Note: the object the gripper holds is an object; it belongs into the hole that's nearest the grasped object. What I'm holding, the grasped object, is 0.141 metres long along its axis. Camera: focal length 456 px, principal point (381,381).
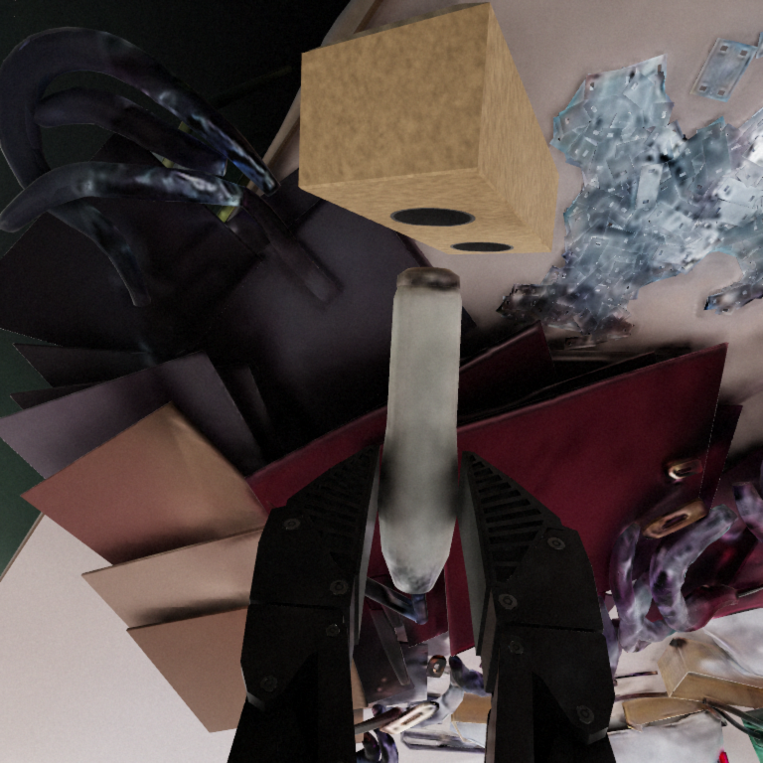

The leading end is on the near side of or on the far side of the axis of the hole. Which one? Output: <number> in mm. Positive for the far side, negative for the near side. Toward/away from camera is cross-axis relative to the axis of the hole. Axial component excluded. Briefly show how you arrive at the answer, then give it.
Leading end at (429,269), hole at (432,218)
Gap along the axis ≈ 19.8 mm
Pushed straight in, it lands at (432,214)
Its miss has a component of 4.0 px to the near side
Scale that way ≈ 0.62 px/mm
Offset = 4.0 / 0.62 = 6.5 mm
So: -6.5

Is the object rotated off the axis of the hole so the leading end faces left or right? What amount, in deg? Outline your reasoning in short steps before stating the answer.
Leading end at (429,269)
50 mm back along its center line: (422,403)
If it were straight, that would be at (420,403)
The difference has a component of 1.8 px right
At about 2.63 px/mm, that's 1.8 / 2.63 = 0.7 mm
Its tail end leans asin(0.7 / 50) = 1° that way, so its leading end points left
So: 1 degree left

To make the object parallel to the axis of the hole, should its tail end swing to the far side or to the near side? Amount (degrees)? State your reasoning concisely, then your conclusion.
If it were straight, the object would be seen about 84° from end-on
It's seen about 83° from end-on
Its tail end leans 84 - 83 = 1° to the near side, so its leading end points to the far side
So: 1 degree to the far side

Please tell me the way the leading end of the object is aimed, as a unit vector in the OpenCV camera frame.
[0.04, -0.99, -0.12]
